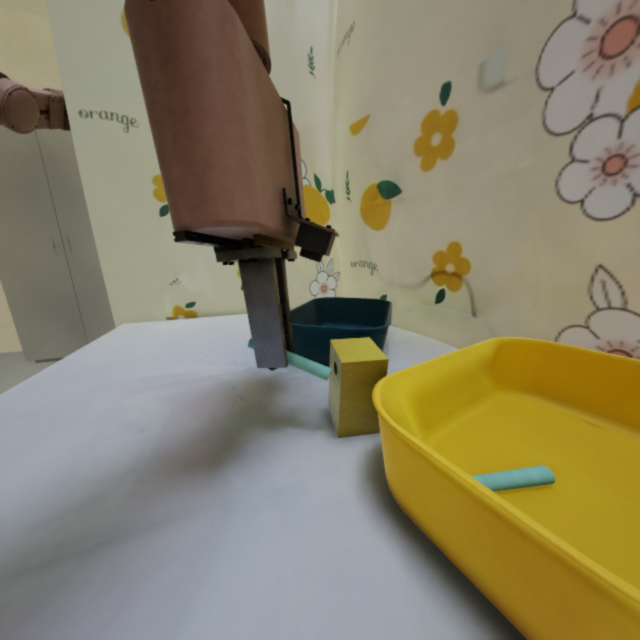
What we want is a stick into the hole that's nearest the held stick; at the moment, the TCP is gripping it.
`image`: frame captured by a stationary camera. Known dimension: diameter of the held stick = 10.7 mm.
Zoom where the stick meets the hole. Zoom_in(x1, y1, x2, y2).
zoom_in(270, 320, 370, 420)
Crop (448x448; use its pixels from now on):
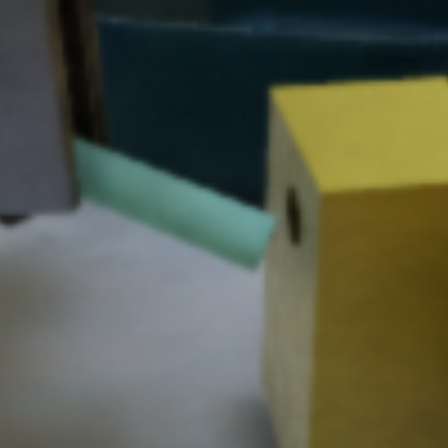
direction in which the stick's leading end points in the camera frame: [0.93, 0.36, -0.10]
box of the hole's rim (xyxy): [286, 186, 300, 247]
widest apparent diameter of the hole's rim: 62 px
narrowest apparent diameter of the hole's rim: 13 px
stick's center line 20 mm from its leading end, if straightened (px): [159, 254]
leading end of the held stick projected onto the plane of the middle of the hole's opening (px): [297, 242]
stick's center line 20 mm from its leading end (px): [167, 203]
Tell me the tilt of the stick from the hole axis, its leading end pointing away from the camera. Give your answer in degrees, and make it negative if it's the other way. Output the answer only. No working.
-10
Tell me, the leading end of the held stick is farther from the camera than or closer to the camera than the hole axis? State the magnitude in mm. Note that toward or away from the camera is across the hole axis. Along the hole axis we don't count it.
Unclear from this view: somewhere between 5.0 mm closer and 12.0 mm farther. A closer look or another angle would help.
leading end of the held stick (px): [267, 245]
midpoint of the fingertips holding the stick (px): [29, 188]
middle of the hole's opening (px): [293, 216]
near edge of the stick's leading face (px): [268, 243]
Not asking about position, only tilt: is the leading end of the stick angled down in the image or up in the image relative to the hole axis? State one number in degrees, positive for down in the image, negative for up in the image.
27
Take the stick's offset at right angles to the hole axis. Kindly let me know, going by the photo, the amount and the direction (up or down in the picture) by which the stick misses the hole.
Down, 4.8 mm
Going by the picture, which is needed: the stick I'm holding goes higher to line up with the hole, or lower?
higher
